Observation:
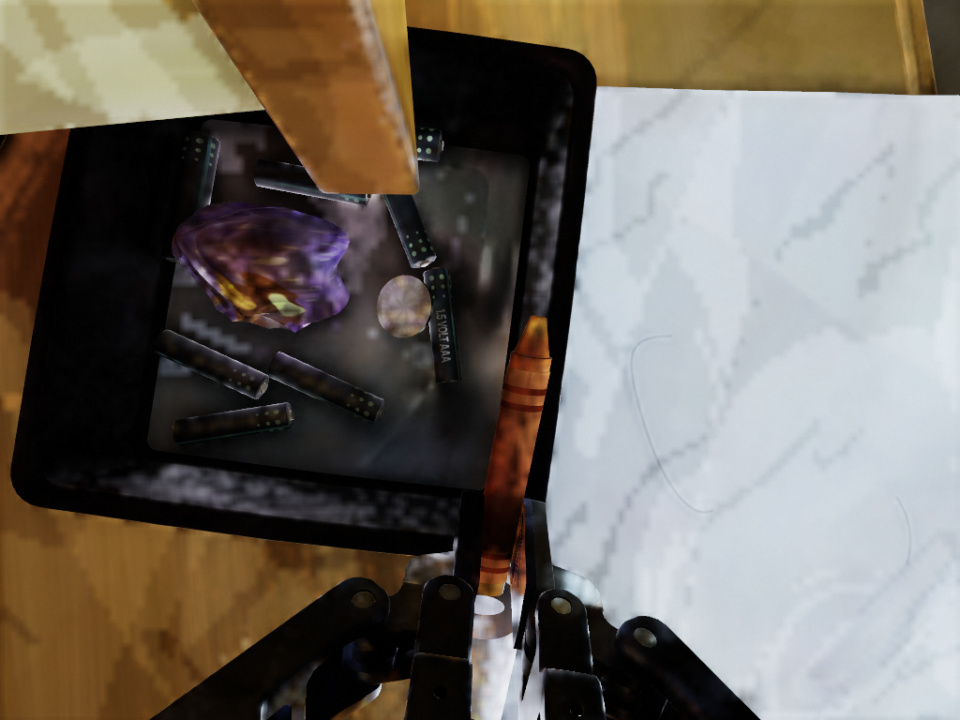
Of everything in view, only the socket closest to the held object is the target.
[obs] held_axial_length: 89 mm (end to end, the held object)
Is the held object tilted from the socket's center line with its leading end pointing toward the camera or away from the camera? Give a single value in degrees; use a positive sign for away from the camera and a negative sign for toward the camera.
-6
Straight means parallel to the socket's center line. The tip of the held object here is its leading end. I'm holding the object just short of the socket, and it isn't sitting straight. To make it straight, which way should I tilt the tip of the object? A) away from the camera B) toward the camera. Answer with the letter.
A
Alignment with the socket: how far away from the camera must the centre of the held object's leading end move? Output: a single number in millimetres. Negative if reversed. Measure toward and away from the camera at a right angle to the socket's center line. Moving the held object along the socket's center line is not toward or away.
-3.2
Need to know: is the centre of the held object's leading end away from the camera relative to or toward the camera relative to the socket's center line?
away
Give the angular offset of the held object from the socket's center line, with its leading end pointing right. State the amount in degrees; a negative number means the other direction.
0
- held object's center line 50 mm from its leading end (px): [513, 447]
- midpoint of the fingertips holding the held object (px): [498, 523]
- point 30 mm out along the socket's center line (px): [496, 528]
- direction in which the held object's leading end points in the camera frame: [-0.16, 0.92, 0.35]
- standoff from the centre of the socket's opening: 2.5 mm
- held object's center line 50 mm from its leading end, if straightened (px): [510, 456]
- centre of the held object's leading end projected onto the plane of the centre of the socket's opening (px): [483, 597]
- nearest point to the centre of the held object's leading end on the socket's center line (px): [483, 598]
